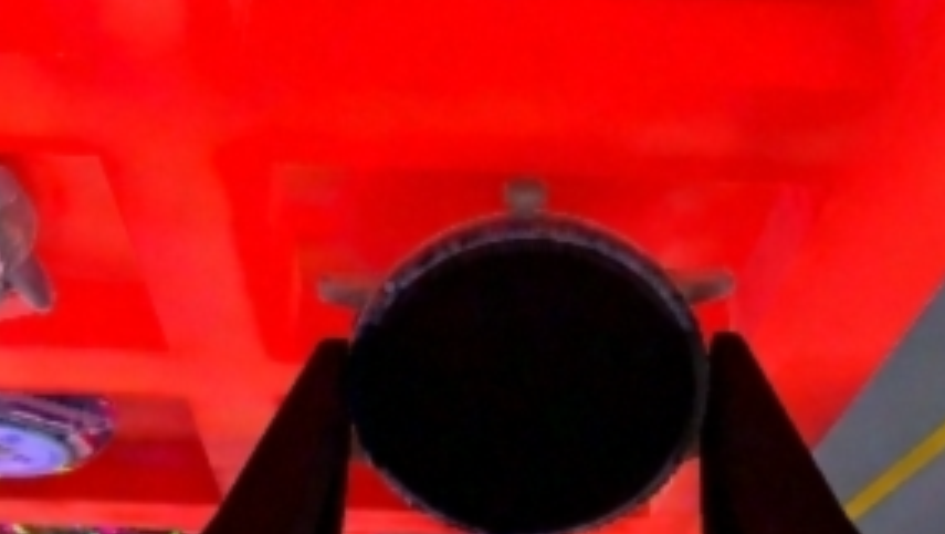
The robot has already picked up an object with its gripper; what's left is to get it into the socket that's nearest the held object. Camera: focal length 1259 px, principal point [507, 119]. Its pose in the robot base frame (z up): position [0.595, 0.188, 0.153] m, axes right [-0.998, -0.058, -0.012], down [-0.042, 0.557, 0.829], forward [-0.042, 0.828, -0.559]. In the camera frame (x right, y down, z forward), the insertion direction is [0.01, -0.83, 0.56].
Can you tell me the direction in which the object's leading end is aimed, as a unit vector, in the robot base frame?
[-0.02, 0.63, -0.78]
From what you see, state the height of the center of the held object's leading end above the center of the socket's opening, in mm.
13.0 mm
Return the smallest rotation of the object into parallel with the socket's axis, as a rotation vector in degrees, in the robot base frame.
[-39, -1, 0]
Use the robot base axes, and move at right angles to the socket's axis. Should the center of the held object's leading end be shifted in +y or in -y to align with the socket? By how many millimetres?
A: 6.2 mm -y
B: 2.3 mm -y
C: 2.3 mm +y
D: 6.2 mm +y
D
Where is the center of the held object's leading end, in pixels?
[526, 350]
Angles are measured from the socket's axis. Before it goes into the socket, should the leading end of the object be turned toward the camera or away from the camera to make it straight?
toward
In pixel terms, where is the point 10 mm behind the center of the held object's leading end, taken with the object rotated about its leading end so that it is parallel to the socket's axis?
[526, 428]
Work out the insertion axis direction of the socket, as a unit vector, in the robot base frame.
[0.00, 0.00, -1.00]
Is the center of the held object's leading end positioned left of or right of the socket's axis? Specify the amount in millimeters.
left, 0.4 mm
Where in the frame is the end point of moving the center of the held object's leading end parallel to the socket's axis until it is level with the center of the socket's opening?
[526, 257]
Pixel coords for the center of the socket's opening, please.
[529, 279]
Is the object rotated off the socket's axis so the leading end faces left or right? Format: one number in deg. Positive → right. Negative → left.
-1.5
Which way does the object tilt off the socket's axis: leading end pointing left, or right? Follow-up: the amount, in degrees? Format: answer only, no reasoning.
left, 1.5 deg
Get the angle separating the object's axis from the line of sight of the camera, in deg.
27.7 deg
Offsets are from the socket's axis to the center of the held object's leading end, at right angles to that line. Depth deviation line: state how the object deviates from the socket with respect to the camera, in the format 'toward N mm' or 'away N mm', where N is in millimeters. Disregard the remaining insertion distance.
toward 6.2 mm
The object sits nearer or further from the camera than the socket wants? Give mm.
Nearer, 6.2 mm.
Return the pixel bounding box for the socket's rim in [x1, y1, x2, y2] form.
[252, 159, 836, 369]
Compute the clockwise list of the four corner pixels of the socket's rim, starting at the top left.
[252, 159], [836, 183], [737, 369], [292, 354]
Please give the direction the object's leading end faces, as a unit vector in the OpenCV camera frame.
[-0.01, -0.30, 0.96]
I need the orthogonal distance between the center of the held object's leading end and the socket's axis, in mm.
6.2 mm
